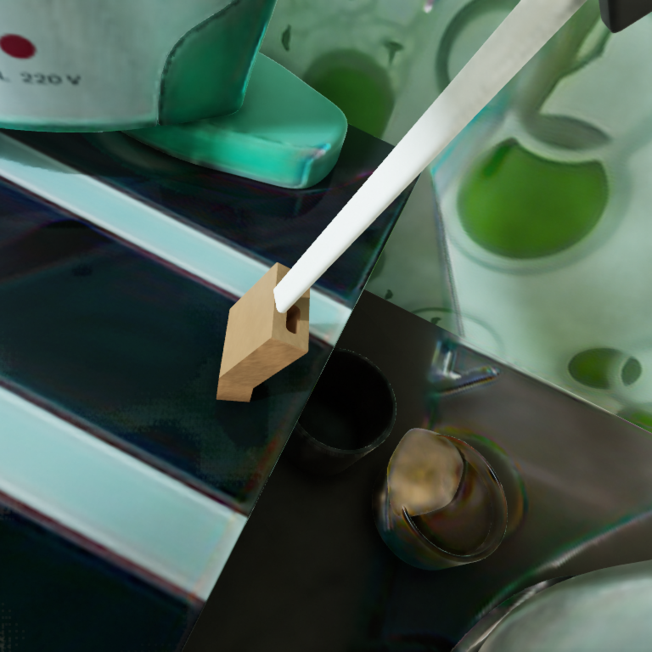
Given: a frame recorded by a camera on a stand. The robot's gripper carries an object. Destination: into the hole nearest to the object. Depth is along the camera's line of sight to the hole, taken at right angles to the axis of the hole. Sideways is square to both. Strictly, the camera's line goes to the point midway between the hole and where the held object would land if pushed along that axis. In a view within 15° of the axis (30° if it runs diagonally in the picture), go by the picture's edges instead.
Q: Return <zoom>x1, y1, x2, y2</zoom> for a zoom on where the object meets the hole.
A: <zoom>200, 240, 340, 380</zoom>
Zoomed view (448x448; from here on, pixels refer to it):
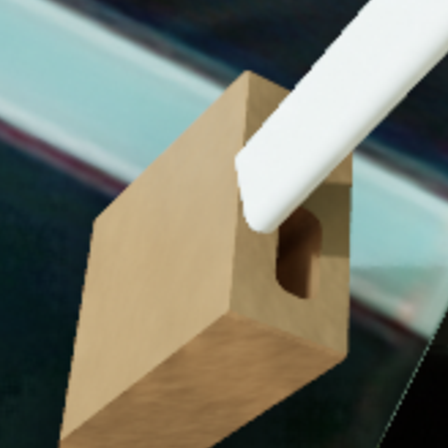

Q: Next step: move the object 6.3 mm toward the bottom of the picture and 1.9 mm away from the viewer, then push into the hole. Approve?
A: No. Swing the object's back end 5° toward the bottom of the picture and 3° away from the viewer, pivoting on its leading end. Turn it 14° clockwise, as seen from its back end. Then make that move, and slide it straight in.
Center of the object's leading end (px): x=256, y=191
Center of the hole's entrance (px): x=299, y=250
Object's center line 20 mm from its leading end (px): x=379, y=56
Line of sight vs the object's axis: 43°
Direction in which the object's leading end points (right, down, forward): [-0.54, 0.46, 0.70]
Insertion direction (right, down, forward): [-0.62, 0.43, 0.66]
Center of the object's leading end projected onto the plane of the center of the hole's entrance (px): x=241, y=204
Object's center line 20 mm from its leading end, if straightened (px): x=399, y=68
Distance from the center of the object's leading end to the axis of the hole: 6.6 mm
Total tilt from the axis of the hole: 5°
